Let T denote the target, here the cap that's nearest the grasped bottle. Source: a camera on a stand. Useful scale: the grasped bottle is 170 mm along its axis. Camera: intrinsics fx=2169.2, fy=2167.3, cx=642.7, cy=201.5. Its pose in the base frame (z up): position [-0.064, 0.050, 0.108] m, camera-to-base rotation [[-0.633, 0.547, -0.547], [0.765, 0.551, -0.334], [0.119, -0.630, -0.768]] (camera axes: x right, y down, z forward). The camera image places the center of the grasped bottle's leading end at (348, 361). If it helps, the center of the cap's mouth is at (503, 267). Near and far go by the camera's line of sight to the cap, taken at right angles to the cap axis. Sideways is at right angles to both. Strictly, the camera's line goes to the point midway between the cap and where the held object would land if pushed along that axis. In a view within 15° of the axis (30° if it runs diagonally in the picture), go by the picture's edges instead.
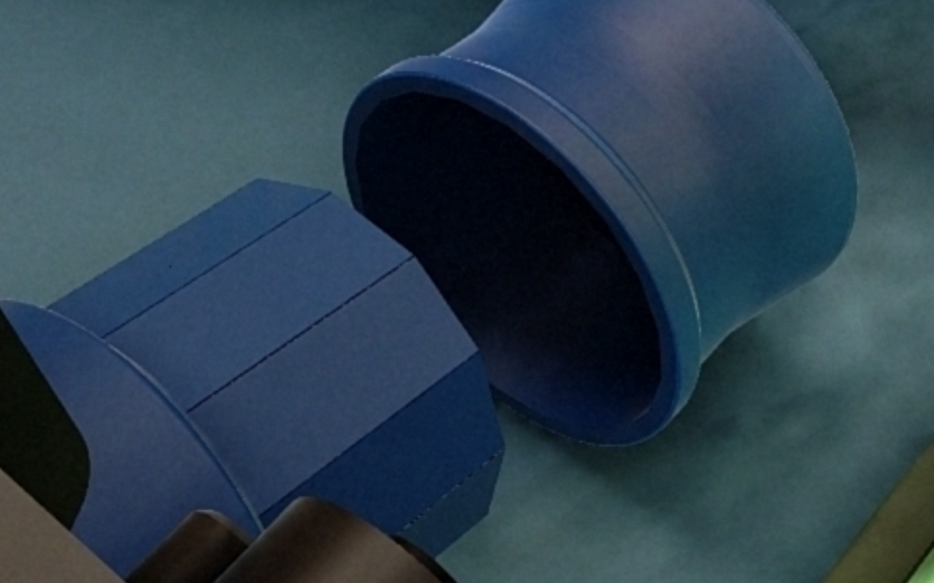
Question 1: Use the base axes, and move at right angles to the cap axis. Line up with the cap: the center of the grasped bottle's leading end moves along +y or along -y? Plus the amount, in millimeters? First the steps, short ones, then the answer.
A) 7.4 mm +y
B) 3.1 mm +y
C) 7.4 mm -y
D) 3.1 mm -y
Move down in the image ≈ 2.8 mm, along [0.00, 0.91, -0.42]
Move farther from the camera ≈ -1.3 mm, along [0.00, -0.42, -0.91]
y: 2.8 × 0.91 + -1.3 × -0.42 = 3.1 mm
Final answer: B
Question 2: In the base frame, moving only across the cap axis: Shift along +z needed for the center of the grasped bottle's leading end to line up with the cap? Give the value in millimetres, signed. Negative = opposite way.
0.0
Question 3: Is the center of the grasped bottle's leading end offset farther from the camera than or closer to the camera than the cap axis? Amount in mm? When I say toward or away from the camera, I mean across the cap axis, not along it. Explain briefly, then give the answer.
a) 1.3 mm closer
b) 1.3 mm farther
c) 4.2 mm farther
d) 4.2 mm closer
Leading end at (348, 361), cap at (503, 267)
Gap along the axis ≈ 20.0 mm
Pushed straight in, it lands at (481, 250)
Its miss has a component of 5.8 px farther from the camera
Scale that way ≈ 4.61 px/mm
Offset = 5.8 / 4.61 = 1.3 mm
Final answer: b
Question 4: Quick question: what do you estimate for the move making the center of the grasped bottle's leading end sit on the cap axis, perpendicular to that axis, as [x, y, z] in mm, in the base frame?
[0.0, 3.0, 0.0]
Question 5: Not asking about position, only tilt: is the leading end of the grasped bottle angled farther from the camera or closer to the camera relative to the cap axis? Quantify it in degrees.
8 deg farther
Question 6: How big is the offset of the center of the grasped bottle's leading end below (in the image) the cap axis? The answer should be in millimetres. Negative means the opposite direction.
-2.8
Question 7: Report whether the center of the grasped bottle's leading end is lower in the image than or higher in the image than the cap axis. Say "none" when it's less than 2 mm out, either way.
Higher
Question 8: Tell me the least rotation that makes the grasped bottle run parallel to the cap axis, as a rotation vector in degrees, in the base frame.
[0, 8, 0]
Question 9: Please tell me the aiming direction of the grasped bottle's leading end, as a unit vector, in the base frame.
[-0.99, 0.00, -0.14]
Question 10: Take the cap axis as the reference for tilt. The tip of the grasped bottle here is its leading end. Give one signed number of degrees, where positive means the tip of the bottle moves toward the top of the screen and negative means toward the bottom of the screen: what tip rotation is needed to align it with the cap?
4
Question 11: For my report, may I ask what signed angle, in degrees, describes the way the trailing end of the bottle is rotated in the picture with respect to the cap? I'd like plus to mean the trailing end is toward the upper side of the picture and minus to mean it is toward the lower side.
+4°
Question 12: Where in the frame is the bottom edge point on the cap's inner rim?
(635, 424)
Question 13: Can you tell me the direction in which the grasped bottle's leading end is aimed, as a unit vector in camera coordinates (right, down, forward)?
[0.61, -0.45, 0.65]
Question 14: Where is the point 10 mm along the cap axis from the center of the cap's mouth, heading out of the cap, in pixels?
(438, 322)
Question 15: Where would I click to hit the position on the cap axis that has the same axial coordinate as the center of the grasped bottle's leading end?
(370, 379)
